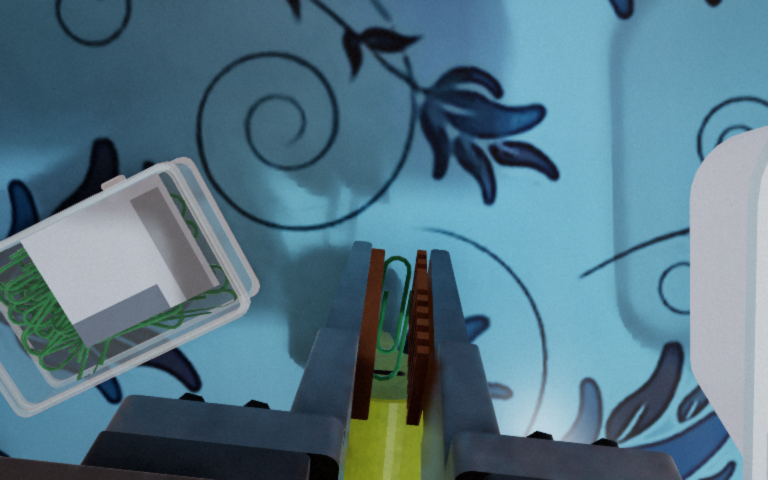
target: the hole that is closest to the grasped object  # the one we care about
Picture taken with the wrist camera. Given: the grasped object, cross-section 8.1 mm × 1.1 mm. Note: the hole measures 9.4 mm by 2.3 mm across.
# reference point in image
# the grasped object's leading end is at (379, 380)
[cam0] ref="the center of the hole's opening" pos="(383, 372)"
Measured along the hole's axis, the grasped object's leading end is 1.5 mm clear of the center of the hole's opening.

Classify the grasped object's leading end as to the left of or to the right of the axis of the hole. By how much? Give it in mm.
left, 0.7 mm
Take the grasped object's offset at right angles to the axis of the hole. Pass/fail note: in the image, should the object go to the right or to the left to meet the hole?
To the right
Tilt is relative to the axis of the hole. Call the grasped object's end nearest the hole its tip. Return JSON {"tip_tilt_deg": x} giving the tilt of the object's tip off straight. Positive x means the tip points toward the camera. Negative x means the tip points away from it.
{"tip_tilt_deg": 3.5}
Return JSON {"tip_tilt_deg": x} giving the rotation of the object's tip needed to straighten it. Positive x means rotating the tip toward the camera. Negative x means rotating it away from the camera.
{"tip_tilt_deg": -3.5}
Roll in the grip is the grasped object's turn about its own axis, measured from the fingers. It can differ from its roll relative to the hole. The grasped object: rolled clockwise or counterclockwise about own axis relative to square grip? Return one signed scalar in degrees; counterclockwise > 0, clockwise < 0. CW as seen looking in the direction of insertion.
+1.5
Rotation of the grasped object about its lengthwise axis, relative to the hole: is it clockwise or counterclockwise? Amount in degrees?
clockwise, 1.6°
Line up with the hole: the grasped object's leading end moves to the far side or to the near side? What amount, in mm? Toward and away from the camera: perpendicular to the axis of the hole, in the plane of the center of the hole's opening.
far side, 8.3 mm
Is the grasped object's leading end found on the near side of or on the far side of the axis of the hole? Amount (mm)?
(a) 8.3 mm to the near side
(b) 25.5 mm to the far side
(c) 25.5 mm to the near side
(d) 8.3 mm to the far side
a
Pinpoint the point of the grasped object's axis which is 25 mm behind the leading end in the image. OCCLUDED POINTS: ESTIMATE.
(399, 275)
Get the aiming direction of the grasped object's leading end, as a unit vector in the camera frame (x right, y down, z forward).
[-0.17, 0.97, 0.15]
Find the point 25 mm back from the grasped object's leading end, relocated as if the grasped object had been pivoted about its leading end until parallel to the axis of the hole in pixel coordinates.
(389, 275)
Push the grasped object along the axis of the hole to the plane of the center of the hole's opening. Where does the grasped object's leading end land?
(379, 387)
